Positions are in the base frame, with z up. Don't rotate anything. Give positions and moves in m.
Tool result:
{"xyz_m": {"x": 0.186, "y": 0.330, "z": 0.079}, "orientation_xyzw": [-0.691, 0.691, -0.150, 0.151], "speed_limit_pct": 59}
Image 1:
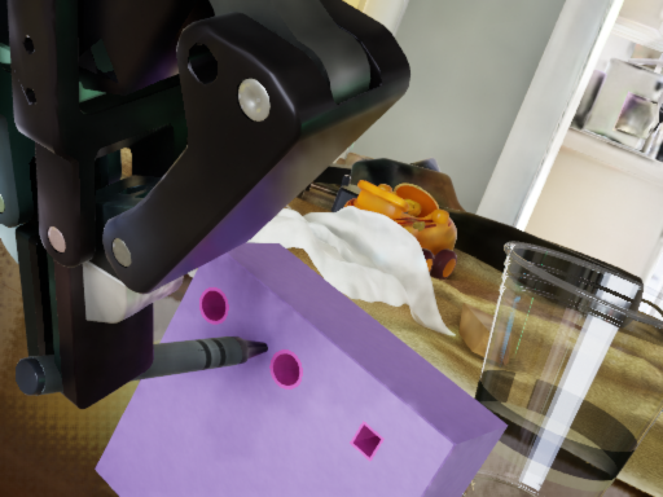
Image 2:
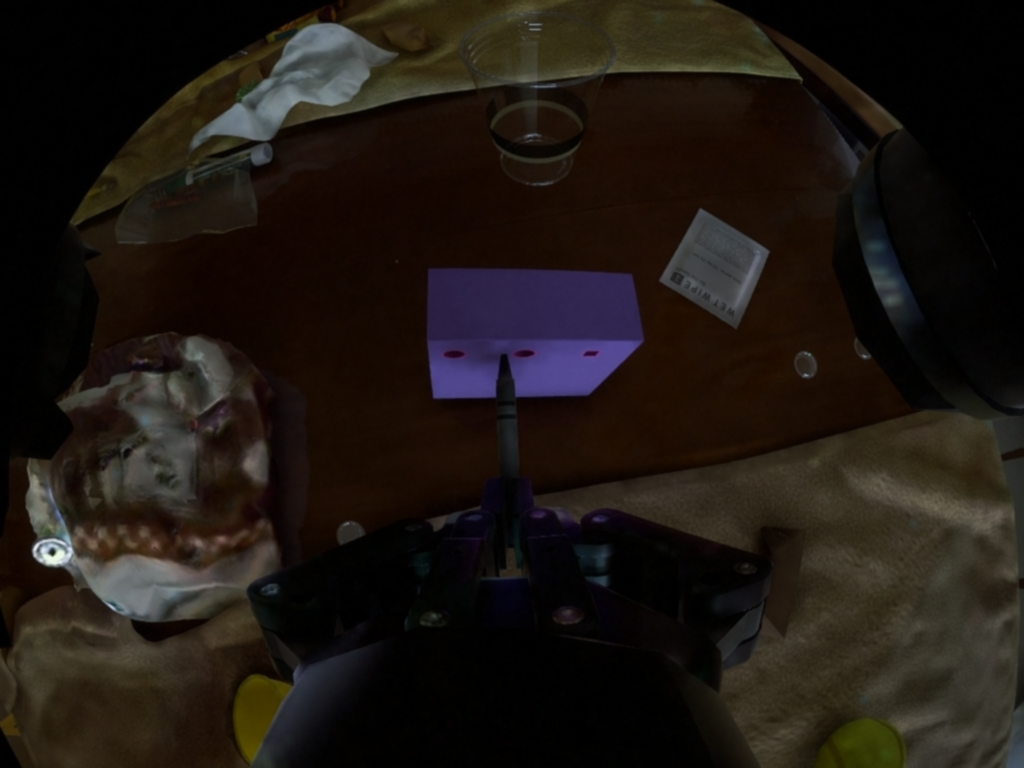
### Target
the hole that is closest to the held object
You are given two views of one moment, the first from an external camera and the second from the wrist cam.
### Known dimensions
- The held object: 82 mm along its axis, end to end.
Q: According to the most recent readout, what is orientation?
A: [-0.691, 0.691, -0.150, 0.151]
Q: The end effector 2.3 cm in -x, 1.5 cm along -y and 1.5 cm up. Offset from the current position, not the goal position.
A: {"x": -0.023, "y": -0.015, "z": 0.015}
